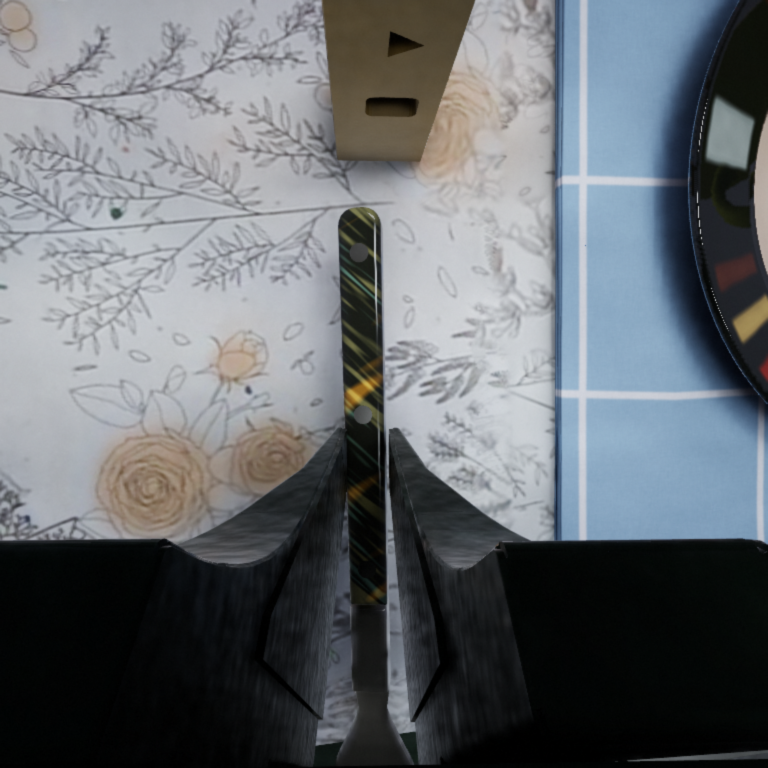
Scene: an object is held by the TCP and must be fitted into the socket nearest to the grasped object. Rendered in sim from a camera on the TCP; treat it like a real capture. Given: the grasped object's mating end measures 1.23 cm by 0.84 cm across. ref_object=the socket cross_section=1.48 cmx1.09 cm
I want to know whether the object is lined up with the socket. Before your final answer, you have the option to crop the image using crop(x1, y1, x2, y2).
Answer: crop(130, 0, 500, 370)
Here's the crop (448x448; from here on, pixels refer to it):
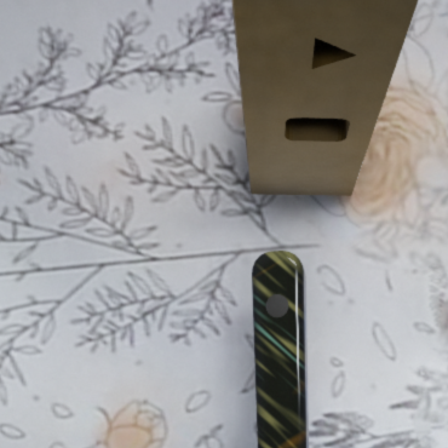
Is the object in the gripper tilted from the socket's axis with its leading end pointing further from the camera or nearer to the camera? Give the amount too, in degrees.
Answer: 0 degrees
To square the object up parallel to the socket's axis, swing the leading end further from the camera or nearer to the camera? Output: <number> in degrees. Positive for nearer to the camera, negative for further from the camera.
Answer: 0
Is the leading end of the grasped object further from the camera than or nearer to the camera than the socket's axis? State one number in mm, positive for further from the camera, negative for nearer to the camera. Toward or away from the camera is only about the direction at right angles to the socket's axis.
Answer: +0.2
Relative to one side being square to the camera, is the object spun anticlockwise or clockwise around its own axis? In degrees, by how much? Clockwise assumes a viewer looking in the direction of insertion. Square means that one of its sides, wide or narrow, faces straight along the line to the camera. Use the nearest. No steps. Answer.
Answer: Anticlockwise, 9 degrees
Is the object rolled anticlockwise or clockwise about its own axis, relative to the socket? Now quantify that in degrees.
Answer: Anticlockwise, 10 degrees
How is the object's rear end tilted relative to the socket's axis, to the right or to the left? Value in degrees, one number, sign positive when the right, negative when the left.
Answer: +1
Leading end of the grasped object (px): (278, 253)
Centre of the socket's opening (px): (316, 130)
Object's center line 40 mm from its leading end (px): (282, 422)
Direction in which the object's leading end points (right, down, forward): [-0.02, -1.00, -0.07]
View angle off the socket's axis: 65 degrees
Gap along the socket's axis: 28.4 mm
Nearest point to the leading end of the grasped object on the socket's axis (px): (317, 253)
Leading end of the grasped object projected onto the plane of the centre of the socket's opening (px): (277, 130)
